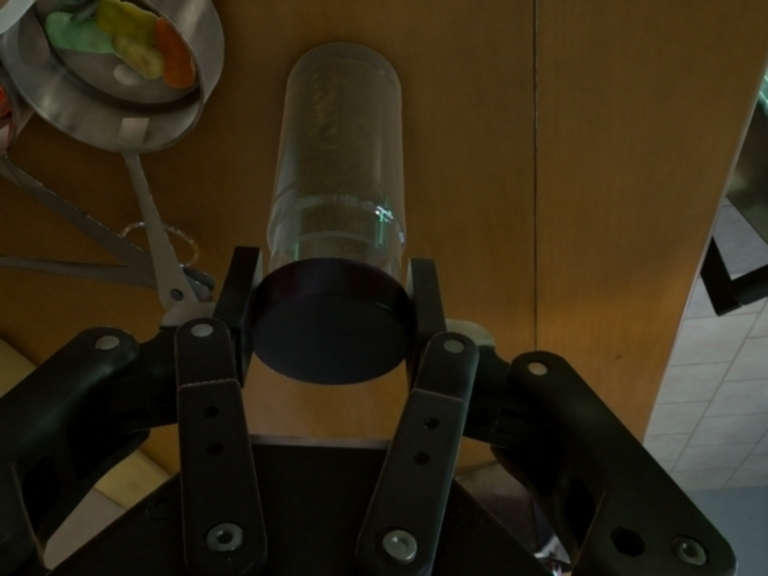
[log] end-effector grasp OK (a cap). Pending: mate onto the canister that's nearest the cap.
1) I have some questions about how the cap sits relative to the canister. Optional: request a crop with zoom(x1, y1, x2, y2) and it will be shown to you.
zoom(230, 210, 450, 430)
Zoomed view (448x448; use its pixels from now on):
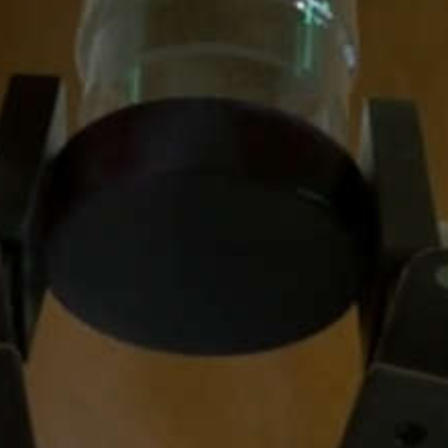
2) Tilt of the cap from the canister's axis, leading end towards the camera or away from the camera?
Away
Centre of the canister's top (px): [214, 132]
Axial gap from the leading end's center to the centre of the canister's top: 11.7 mm
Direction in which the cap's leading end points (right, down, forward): [0.00, -0.77, 0.63]
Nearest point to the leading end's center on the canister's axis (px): [211, 199]
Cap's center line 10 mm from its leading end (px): [204, 261]
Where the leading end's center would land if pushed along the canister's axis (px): [211, 134]
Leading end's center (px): [208, 201]
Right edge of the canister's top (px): [349, 138]
